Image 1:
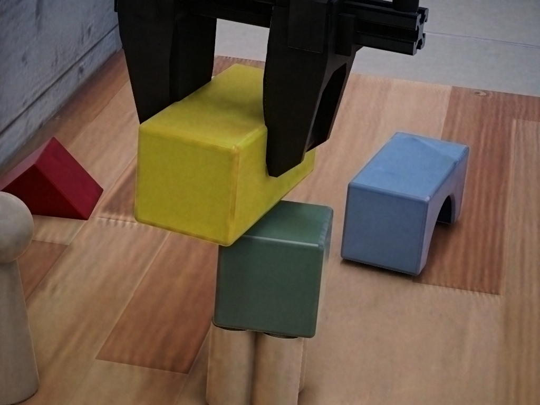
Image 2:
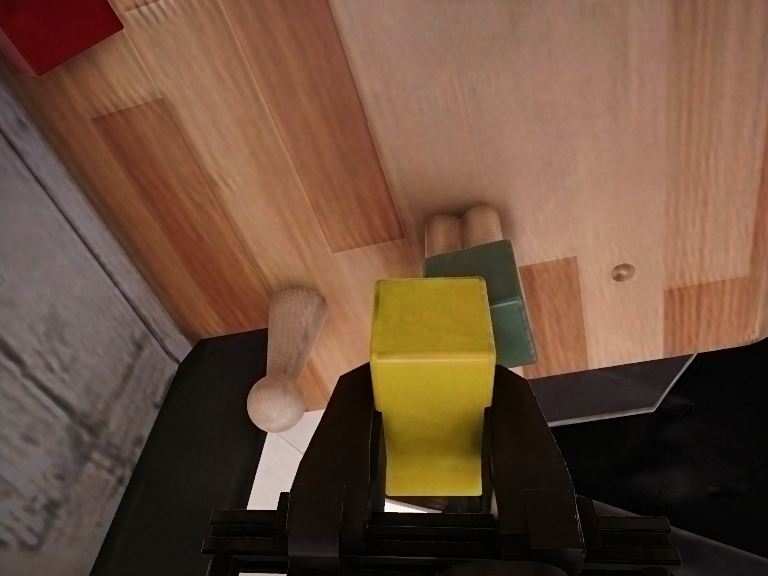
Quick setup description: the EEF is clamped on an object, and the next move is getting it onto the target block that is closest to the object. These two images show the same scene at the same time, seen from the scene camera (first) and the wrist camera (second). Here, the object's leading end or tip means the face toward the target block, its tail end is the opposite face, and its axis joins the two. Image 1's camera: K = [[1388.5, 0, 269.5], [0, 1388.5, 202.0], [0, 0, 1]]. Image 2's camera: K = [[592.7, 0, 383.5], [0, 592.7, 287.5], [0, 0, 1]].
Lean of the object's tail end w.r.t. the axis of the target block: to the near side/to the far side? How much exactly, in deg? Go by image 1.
near side, 1°

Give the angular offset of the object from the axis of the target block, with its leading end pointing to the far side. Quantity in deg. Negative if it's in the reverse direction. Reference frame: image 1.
1

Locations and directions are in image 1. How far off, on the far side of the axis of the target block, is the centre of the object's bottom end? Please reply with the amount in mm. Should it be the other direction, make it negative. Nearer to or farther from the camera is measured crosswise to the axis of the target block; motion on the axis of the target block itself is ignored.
4.8

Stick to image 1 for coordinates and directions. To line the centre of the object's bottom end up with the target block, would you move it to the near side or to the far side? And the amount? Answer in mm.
near side, 4.8 mm

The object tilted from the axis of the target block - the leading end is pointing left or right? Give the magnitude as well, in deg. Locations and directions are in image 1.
0°

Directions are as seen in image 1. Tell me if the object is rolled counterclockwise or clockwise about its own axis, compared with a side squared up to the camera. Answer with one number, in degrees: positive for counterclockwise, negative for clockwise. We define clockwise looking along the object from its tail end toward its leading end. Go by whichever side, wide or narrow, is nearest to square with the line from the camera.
-23

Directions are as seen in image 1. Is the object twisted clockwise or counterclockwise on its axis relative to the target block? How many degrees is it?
clockwise, 15°

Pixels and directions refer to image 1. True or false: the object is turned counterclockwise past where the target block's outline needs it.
False
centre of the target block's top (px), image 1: (278, 218)
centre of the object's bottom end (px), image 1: (228, 196)
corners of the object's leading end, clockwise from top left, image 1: (131, 223), (227, 150), (314, 172), (229, 250)
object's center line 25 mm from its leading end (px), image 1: (234, 113)
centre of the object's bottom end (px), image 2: (430, 354)
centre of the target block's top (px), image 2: (482, 342)
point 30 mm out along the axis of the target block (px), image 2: (491, 427)
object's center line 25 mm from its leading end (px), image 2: (432, 425)
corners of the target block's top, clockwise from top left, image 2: (420, 318), (523, 297), (539, 365), (445, 382)
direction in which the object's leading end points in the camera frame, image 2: [0.03, -0.66, 0.75]
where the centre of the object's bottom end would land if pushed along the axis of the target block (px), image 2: (430, 345)
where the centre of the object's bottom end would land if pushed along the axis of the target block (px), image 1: (227, 207)
